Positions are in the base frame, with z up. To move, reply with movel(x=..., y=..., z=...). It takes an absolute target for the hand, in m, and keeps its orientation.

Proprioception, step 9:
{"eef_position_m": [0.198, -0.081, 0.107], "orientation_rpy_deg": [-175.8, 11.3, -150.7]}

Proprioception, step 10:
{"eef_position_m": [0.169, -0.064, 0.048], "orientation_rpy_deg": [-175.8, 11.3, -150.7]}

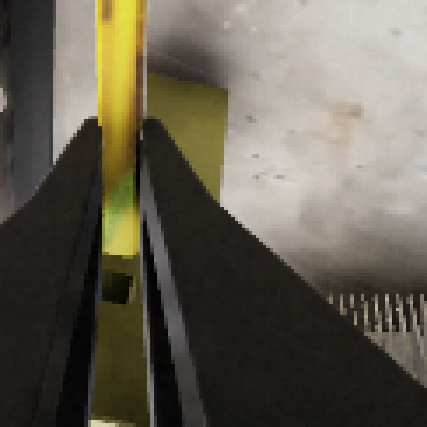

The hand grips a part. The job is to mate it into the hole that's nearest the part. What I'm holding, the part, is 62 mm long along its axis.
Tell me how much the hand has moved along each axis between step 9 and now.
[-0.029, 0.017, -0.059]
